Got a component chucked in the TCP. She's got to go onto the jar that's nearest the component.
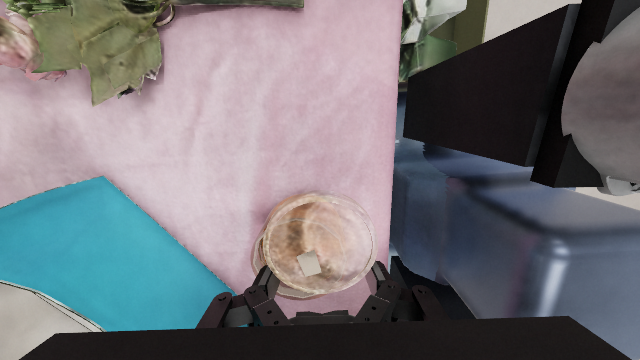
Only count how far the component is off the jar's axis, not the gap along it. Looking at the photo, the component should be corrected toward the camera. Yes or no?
No

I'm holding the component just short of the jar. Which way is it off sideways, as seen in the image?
Right.

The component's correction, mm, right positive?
-16.0 mm
